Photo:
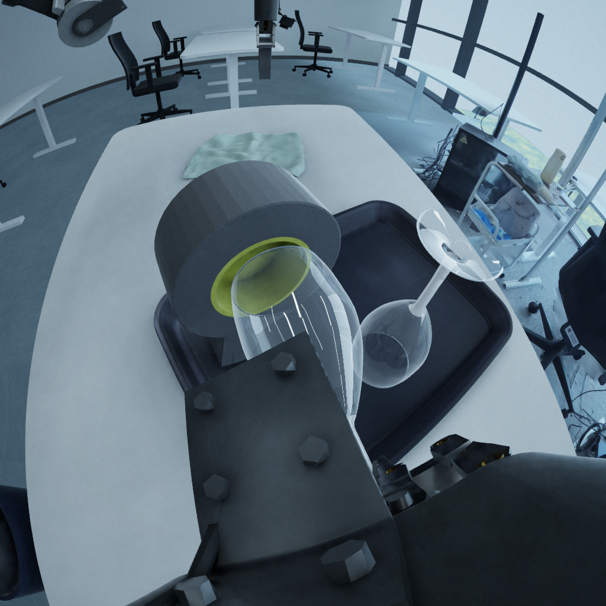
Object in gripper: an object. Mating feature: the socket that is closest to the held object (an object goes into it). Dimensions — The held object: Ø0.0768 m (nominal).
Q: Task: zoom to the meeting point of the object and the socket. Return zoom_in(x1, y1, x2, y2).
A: zoom_in(170, 170, 370, 370)
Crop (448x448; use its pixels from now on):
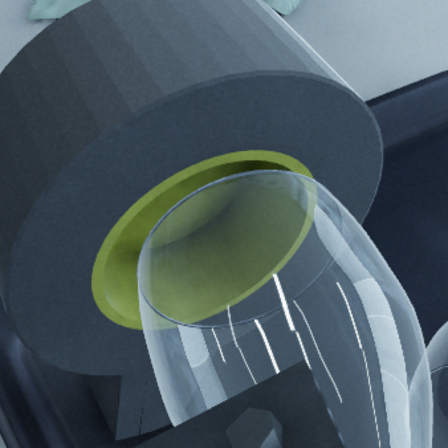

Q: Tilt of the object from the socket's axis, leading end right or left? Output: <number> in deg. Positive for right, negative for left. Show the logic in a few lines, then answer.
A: Leading end at [242, 255]
30 mm back along its center line: [273, 323]
If it were straight, that would be at [287, 324]
The difference has a component of 11.8 px left
At about 3.28 px/mm, that's 11.8 / 3.28 = 3.6 mm
Its rear end leans asin(3.6 / 30) = 7° that way, so its leading end points right
So: 7

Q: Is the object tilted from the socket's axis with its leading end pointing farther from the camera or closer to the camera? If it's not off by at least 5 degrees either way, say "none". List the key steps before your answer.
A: If it were straight, the object would be seen about 58° from end-on
It's seen about 49° from end-on
Its rear end leans 58 - 49 = 9° closer to the camera, so its leading end points farther from the camera
So: Farther

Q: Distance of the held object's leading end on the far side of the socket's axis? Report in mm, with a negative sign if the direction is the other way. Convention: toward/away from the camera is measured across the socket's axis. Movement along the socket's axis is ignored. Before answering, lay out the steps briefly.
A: Leading end at [242, 255], socket at [209, 249]
Gap along the axis ≈ 10.5 mm
Pushed straight in, it lands at [227, 233]
Its miss has a component of 3.8 px closer to the camera
Scale that way ≈ 1.65 px/mm
Offset = 3.8 / 1.65 = 2.3 mm
So: -2.3
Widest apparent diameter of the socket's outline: 228 px
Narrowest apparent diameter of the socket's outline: 128 px
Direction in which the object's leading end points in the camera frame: [-0.36, -0.73, 0.58]
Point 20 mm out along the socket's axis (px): [236, 292]
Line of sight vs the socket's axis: 56 degrees
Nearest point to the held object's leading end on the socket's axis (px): [223, 271]
